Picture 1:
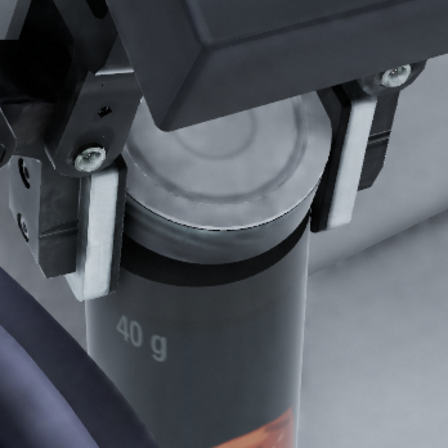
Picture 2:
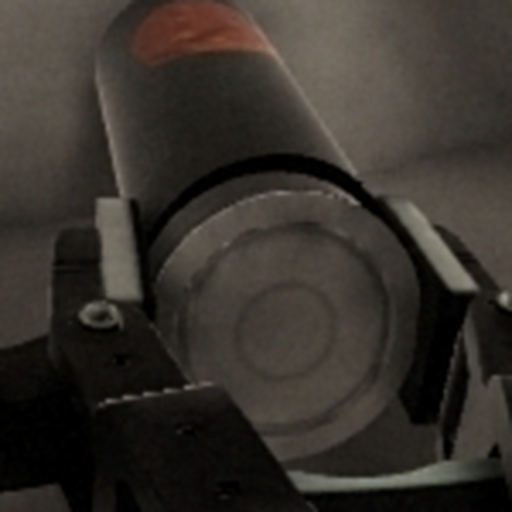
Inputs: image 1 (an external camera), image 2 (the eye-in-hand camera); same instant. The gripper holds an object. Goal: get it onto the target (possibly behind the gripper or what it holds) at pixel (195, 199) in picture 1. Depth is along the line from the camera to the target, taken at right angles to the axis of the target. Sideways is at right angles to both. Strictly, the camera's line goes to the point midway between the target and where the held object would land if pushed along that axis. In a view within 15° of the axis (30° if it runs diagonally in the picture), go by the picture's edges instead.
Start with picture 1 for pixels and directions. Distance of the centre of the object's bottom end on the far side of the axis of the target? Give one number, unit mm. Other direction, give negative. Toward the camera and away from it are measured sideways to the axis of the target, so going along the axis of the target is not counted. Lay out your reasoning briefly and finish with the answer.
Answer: Picture 1: leading end at (201, 159), target at (195, 199)
Picture 2: leading end at (267, 303), target at (265, 268)
Let g be the gap along the axis, d the offset away from picture 1's camera, and s the offset to the right in picture 1
s ≈ 1.1 mm
In picture 1 it looks 6.8 mm out along the axis: 0.68 g + 0.73 d = 6.8
In picture 2 it looks -1.7 mm across the axis (right is positive): -0.75 d - 0.66 s = -1.7
Solving: g = 8.6 mm, d = 1.3 mm
Answer: 1.3

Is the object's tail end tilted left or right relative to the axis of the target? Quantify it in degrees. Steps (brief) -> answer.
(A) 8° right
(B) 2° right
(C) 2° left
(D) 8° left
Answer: Leading end at (201, 159)
10 mm back along its center line: (210, 130)
If it were straight, that would be at (202, 118)
The difference has a component of 8.5 px right
At about 5.99 px/mm, that's 8.5 / 5.99 = 1.4 mm
Its tail end leans asin(1.4 / 10) = 8° that way, so its leading end points left
Answer: A

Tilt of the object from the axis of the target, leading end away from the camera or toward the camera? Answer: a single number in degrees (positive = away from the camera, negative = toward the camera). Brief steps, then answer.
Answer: Leading end at (201, 159)
10 mm back along its center line: (210, 130)
If it were straight, that would be at (202, 118)
The difference has a component of 10.0 px toward the camera
At about 4.25 px/mm, that's 10.0 / 4.25 = 2.4 mm
Its tail end leans asin(2.4 / 10) = 14° that way, so its leading end points away from the camera
Answer: 14

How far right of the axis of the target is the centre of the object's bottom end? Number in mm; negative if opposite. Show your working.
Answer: Leading end at (201, 159), target at (195, 199)
Gap along the axis ≈ 8.6 mm
Pushed straight on, it lands at (201, 194)
Its miss has a component of 6.1 px right
Scale that way ≈ 5.78 px/mm
Offset = 6.1 / 5.78 = 1.1 mm
Answer: 1.1
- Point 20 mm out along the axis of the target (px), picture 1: (195, 117)
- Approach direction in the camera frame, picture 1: [-0.02, 0.66, 0.75]
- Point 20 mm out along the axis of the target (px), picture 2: (296, 343)
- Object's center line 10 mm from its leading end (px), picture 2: (282, 326)
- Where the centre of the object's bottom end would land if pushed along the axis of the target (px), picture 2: (255, 272)

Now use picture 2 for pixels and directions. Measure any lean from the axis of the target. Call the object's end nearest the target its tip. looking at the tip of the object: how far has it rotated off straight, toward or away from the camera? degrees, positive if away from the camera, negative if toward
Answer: +15°

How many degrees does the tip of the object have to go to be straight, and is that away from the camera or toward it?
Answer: 15°, toward the camera
